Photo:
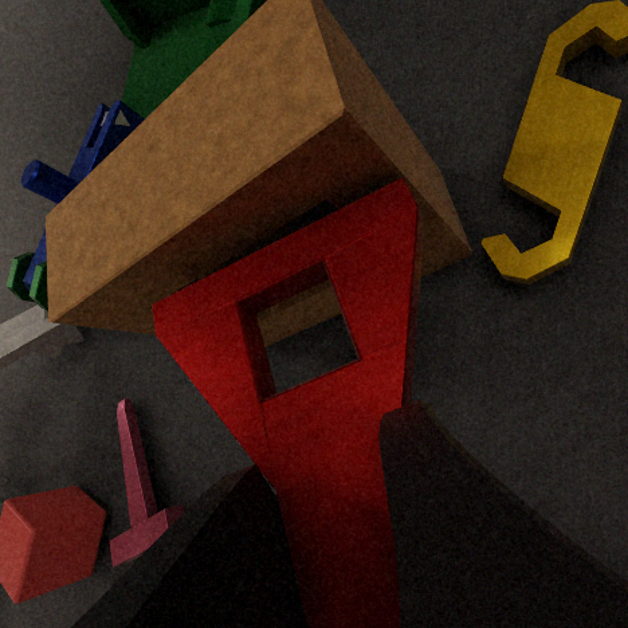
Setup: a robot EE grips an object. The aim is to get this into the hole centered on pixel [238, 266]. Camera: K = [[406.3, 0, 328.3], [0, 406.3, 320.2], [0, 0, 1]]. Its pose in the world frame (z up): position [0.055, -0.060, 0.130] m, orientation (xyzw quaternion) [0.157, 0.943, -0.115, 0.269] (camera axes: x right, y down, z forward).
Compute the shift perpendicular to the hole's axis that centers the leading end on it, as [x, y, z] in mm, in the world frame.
[16.9, 0.0, -6.3]
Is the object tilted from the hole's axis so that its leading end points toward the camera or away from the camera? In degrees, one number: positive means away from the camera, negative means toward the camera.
8.7
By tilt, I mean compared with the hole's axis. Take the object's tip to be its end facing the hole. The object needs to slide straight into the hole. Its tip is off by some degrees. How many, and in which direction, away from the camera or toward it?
8.7 degrees, away from the camera.
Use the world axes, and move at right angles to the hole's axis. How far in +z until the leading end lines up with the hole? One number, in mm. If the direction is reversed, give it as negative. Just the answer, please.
-6
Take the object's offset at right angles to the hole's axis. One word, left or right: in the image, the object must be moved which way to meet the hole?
left
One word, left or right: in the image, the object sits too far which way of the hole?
right
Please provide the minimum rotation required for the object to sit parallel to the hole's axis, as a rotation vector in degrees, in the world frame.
[-5, 0, -8]
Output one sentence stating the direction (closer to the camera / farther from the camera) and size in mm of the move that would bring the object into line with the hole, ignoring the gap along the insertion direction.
Move it 15 mm farther from the camera.
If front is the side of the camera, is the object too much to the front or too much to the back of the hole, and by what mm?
Too much to the front, 15 mm.
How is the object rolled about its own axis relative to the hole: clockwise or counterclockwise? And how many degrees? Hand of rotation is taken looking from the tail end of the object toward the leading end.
15.2° clockwise
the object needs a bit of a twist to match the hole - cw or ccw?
ccw
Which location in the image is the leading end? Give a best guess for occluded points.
(276,253)
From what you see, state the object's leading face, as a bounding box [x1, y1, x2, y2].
[150, 175, 409, 316]
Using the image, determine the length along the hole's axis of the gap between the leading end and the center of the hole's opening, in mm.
7
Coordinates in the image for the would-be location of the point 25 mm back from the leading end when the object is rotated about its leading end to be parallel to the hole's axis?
(301,364)
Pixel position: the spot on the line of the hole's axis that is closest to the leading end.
(242,289)
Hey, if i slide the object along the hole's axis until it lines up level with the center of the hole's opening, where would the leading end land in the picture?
(270,226)
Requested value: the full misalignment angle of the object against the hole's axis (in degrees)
9.3
